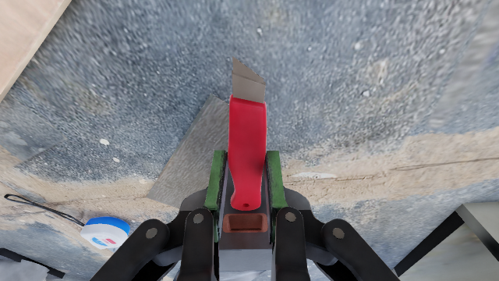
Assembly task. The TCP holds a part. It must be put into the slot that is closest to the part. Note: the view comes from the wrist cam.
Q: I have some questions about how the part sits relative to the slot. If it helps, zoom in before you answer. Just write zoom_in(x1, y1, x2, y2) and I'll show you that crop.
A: zoom_in(140, 110, 280, 250)
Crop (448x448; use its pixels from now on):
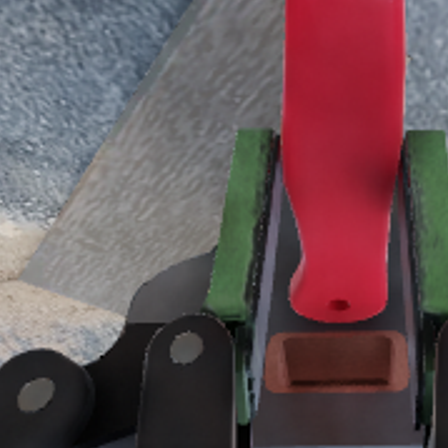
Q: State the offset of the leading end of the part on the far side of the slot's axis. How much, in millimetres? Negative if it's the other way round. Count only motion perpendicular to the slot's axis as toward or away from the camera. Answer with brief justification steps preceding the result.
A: Leading end at x=338, y=311, slot at x=337, y=360
Gap along the axis ≈ 2.9 mm
Pushed straight in, it lands at x=338, y=316
Its miss has a component of 43.9 px away from the camera
Scale that way ≈ 3.39 px/mm
Offset = 43.9 / 3.39 = 12.9 mm
=> 12.9
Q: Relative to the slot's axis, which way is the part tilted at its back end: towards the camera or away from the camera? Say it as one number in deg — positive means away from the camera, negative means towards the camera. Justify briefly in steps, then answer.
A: If it were straight, the part would be seen about 31° from end-on
It's seen about 22° from end-on
Its back end leans 31 - 22 = 9° towards the camera, so its leading end points away from the camera
=> -9
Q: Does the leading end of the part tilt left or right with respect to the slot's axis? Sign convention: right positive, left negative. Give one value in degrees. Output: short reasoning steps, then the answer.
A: Leading end at x=338, y=311
50 mm back along its center line: x=338, y=223
If it were straight, that would be at x=333, y=194
The difference has a component of 3.4 px right
At about 4.42 px/mm, that's 3.4 / 4.42 = 0.8 mm
Its back end leans asin(0.8 / 50) = 1° that way, so its leading end points left
=> -1
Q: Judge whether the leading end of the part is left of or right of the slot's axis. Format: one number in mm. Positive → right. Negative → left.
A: 0.9
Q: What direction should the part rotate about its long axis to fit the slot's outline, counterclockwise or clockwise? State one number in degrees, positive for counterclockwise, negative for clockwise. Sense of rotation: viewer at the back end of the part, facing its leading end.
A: 0
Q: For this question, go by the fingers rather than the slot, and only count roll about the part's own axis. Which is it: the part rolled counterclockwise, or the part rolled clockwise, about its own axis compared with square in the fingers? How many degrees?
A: 0°
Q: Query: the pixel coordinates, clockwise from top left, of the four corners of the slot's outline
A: x=280, y=337, x=394, y=336, x=397, y=385, x=276, y=387
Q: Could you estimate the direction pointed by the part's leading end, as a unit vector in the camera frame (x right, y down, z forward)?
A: [-0.01, 0.65, 0.76]
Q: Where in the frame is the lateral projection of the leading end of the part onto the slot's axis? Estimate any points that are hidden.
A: x=336, y=355
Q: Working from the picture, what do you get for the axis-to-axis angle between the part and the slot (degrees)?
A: 9°
